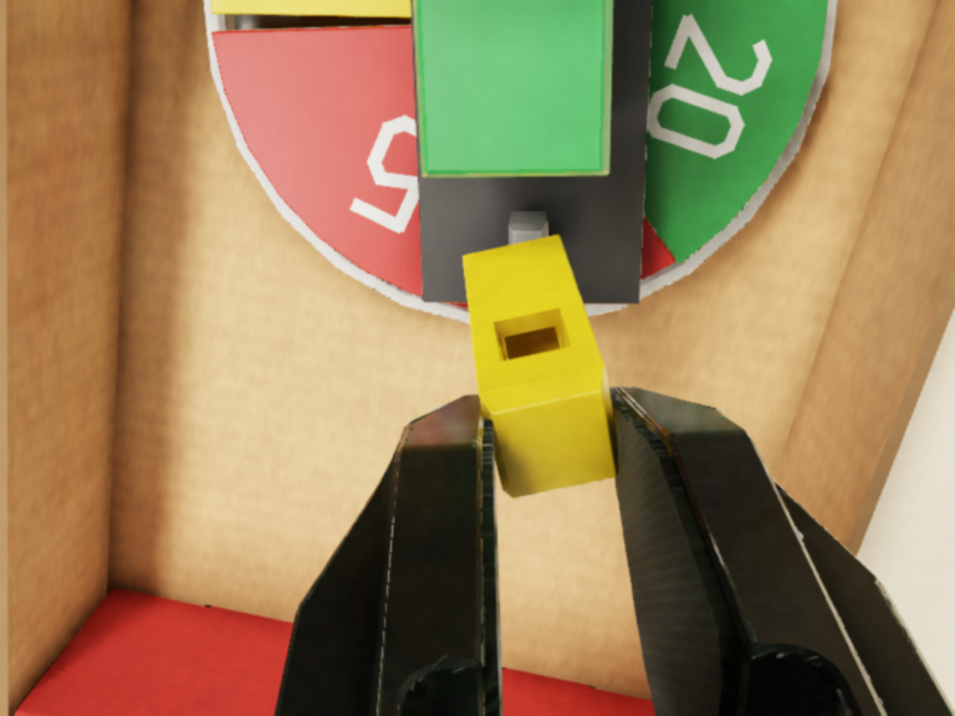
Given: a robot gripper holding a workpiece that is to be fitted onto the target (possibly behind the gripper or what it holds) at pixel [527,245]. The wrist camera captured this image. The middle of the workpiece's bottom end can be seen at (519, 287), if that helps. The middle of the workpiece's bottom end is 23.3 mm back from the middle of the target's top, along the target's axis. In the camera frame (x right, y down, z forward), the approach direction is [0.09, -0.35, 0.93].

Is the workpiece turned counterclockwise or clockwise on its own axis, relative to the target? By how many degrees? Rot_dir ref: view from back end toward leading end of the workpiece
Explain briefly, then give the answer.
Across its leading end, its midline runs from (472, 297) to (567, 277)
Matched to the target, that would run from (471, 289) to (567, 285)
So it's rolled about 11° counterclockwise
Answer: 11 deg counterclockwise

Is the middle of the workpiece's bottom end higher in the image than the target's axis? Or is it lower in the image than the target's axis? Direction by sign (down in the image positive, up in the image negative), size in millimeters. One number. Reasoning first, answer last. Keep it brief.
Leading end at (519, 287), target at (527, 245)
Gap along the axis ≈ 23.3 mm
Pushed straight on, it lands at (526, 248)
Its miss has a component of 2.6 px down in the image
Scale that way ≈ 5.84 px/mm
Offset = 2.6 / 5.84 = 0.4 mm
Answer: 0.4

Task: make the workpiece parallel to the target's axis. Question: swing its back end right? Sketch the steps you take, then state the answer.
Leading end at (519, 287)
30 mm back along its center line: (545, 402)
If it were straight, that would be at (507, 361)
The difference has a component of 39.1 px right
At about 8.66 px/mm, that's 39.1 / 8.66 = 4.5 mm
Its back end leans asin(4.5 / 30) = 9° that way, so its leading end points left
Answer: No

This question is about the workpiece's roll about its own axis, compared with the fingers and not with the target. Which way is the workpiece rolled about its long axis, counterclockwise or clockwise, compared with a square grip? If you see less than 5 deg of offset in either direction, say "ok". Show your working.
Across its leading end, its midline runs from (472, 297) to (567, 277)
Square in the fingers, that would run from (471, 290) to (567, 284)
So it's rolled about 10° counterclockwise
Answer: Counterclockwise

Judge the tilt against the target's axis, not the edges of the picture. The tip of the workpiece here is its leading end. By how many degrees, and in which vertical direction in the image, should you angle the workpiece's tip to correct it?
10° down

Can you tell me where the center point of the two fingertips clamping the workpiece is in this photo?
(549, 407)

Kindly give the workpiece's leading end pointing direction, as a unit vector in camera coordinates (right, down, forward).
[-0.06, -0.51, 0.86]
